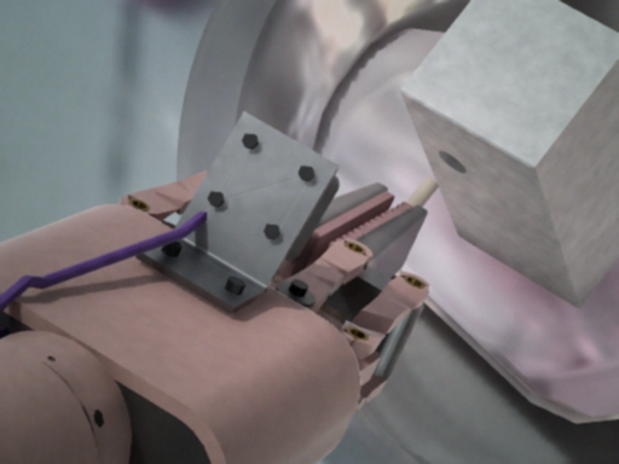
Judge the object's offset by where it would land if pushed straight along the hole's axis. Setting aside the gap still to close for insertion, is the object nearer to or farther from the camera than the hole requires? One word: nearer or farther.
farther
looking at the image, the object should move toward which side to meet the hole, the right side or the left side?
the right side
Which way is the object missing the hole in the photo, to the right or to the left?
It's missing it to the left.
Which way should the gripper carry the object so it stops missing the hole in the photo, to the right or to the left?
It should carry it to the right.
